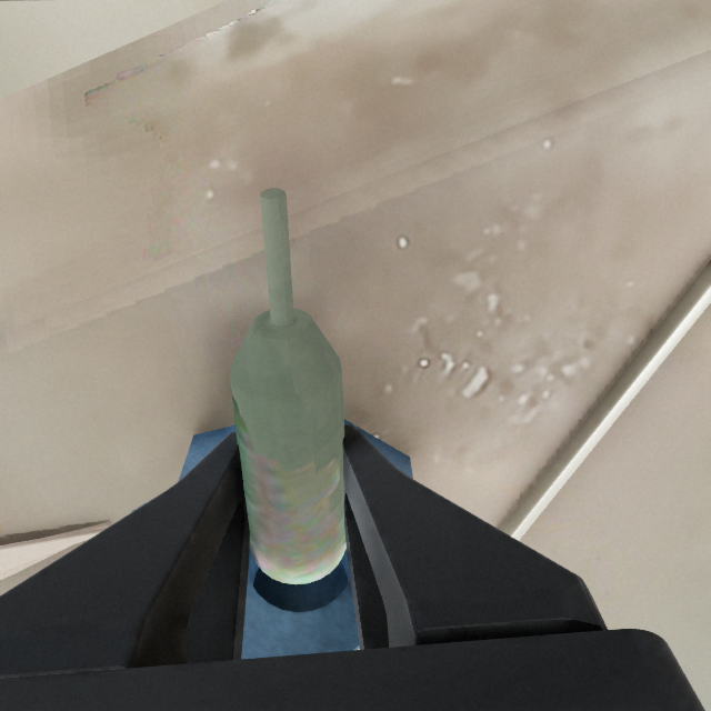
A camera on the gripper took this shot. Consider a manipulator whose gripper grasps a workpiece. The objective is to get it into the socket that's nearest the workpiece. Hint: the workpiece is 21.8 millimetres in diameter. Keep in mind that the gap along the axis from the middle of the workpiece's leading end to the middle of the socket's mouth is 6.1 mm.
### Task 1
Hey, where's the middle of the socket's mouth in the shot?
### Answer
x=300, y=554
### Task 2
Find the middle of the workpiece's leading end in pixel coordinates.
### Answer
x=299, y=546
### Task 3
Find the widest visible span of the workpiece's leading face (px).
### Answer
94 px
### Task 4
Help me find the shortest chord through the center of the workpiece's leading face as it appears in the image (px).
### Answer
75 px
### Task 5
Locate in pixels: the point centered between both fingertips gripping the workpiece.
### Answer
x=294, y=453
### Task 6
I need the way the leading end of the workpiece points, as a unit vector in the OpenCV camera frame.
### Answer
[0.00, 0.81, 0.58]
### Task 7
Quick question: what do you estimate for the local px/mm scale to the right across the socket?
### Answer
4.4
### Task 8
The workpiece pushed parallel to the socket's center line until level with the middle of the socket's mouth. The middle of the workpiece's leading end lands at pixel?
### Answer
x=299, y=555
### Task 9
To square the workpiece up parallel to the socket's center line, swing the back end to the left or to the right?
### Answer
right
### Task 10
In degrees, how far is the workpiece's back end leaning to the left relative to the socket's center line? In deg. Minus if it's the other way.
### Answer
+3
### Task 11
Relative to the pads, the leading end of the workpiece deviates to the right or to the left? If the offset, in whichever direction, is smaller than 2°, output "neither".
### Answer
neither
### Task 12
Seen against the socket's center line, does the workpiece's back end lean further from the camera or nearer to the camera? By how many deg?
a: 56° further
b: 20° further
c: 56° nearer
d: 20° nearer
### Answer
b
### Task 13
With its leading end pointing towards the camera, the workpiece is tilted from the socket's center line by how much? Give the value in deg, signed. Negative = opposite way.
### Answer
+20
